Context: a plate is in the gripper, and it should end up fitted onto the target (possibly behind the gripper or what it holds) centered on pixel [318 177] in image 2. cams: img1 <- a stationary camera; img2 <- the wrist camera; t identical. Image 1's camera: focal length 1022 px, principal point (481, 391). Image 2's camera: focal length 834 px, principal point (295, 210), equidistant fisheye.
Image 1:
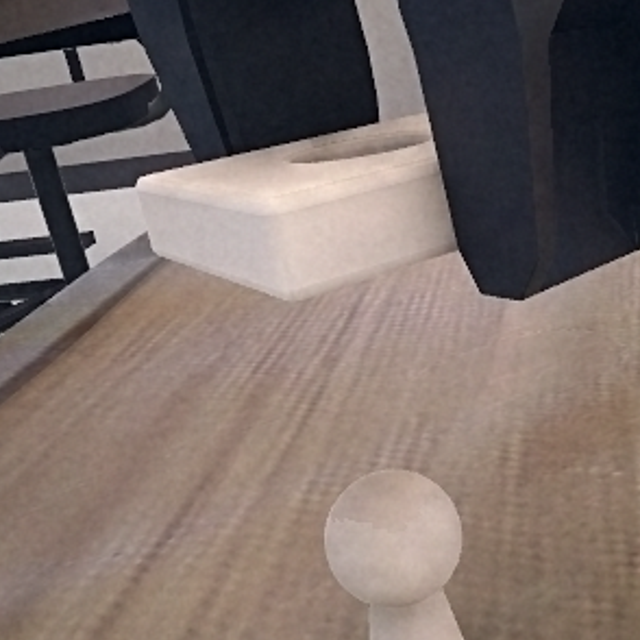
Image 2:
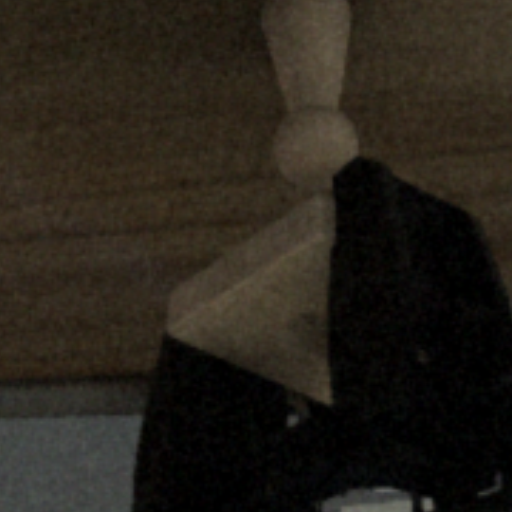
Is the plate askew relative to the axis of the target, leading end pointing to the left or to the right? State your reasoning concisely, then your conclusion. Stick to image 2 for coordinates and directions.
Leading end at (329, 291)
10 mm back along its center line: (329, 336)
If it were straight, that would be at (332, 335)
The difference has a component of 3.2 px to the left
At about 5.36 px/mm, that's 3.2 / 5.36 = 0.6 mm
Its tail end leans asin(0.6 / 10) = 3° that way, so its leading end points to the right
Final answer: Right
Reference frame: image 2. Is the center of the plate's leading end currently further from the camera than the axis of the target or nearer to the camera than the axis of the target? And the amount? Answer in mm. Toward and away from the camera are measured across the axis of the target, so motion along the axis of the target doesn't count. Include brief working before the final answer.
Image 2: leading end at (329, 291), target at (318, 177)
Image 1: leading end at (379, 229), target at (382, 480)
Let g be the gap along the axis, d the offset away from image 2's camera, and s the offset to the right in image 2
s ≈ 0.5 mm
In image 2 it looks 22.3 mm out along the axis: 0.73 g + 0.68 d = 22.3
In image 1 it looks 6.1 mm across the axis (right is positive): -0.95 d - 0.32 s = 6.1
Solving: g = 36.7 mm, d = -6.6 mm
Final answer: Nearer, 6.6 mm
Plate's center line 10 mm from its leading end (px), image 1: (364, 149)
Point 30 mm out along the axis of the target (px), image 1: (340, 281)
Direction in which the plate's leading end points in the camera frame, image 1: [0.15, 0.92, 0.36]
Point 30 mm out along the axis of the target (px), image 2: (325, 284)
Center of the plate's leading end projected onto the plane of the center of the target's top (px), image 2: (319, 156)
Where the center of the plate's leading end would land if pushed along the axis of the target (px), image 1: (426, 480)
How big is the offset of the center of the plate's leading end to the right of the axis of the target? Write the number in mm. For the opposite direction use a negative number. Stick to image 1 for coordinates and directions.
+6.1
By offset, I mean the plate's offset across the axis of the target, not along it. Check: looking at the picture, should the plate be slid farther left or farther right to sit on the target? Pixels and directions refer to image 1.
Farther left
